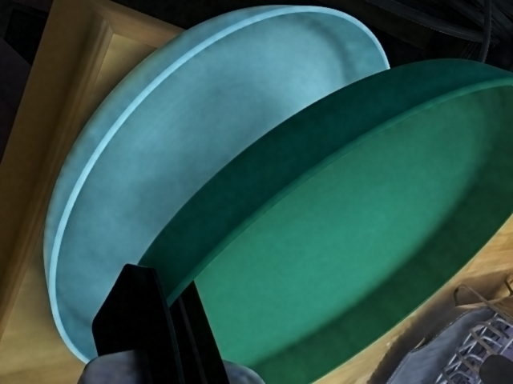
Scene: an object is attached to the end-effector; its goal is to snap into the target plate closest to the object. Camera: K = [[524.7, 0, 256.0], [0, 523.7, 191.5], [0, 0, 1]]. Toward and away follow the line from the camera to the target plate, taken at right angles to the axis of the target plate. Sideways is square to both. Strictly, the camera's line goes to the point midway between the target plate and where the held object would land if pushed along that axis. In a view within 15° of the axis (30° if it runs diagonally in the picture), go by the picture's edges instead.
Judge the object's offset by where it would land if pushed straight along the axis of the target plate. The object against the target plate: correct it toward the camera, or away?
away
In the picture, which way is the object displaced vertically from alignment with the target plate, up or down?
Up
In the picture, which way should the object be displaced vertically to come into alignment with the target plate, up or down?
Down
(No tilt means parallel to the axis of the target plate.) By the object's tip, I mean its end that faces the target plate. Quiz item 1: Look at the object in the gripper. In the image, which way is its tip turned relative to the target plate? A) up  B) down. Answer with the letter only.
A
